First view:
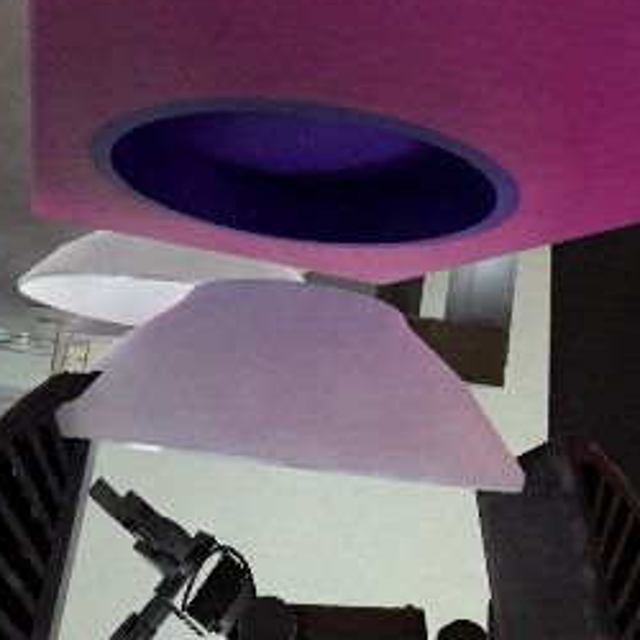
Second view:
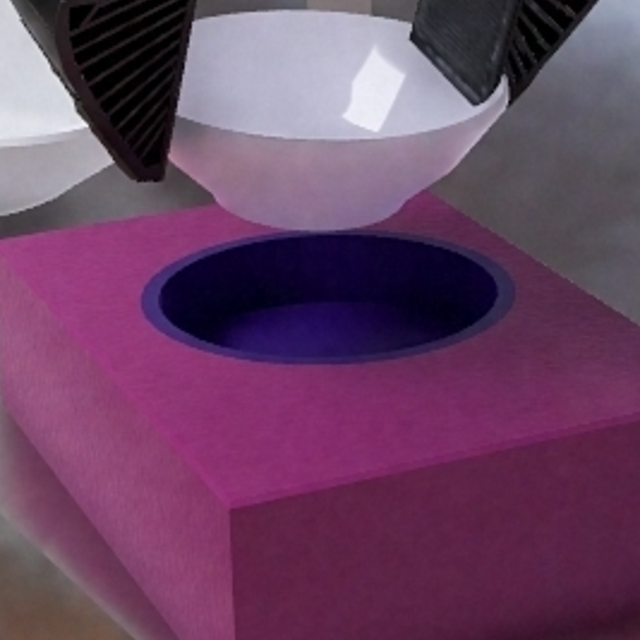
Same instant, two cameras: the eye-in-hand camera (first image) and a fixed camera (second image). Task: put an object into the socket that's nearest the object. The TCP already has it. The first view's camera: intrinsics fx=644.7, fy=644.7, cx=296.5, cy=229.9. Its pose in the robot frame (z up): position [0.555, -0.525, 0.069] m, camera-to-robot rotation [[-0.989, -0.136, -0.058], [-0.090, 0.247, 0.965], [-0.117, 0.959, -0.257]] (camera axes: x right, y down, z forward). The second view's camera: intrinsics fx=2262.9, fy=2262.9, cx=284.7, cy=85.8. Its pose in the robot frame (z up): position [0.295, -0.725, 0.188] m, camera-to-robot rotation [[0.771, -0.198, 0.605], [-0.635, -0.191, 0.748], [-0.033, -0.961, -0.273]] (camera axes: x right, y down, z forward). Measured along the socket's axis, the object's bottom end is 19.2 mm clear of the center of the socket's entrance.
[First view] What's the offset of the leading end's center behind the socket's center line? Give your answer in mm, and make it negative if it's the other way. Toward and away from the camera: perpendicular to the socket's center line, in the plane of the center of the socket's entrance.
2.9
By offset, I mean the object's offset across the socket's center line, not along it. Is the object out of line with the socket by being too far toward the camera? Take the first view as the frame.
No
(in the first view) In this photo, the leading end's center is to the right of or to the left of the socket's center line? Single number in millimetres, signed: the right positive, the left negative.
1.3
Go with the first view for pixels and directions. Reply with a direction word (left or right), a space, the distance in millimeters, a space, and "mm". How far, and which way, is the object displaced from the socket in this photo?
right 1.3 mm
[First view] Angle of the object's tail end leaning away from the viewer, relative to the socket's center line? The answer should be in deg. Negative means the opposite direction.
-5.7
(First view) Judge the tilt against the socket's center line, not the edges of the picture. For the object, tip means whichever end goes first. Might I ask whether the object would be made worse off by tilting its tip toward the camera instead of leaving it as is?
No
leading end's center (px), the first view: [295, 311]
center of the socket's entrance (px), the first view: [301, 195]
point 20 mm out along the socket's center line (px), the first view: [287, 312]
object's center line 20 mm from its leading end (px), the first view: [280, 437]
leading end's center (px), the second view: [308, 192]
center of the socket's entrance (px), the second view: [327, 291]
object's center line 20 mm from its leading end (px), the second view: [312, 90]
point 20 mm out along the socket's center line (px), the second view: [324, 189]
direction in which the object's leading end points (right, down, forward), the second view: [-0.03, 0.94, 0.34]
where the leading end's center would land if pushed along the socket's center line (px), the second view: [311, 289]
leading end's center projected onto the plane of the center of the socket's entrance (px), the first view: [308, 201]
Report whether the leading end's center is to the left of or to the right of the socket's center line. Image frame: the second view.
left
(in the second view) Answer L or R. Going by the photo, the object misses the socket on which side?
L
